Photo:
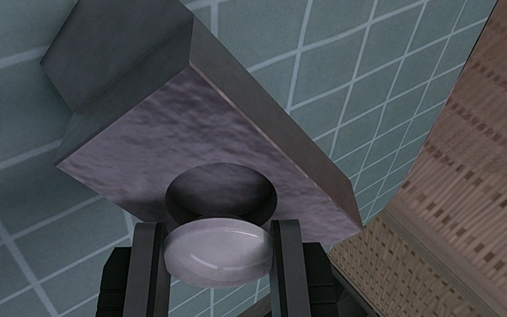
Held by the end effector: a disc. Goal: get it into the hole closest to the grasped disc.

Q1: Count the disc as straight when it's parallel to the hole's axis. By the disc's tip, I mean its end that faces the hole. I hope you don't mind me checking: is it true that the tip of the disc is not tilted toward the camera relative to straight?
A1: No
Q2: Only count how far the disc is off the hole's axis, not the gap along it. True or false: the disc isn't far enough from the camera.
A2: False
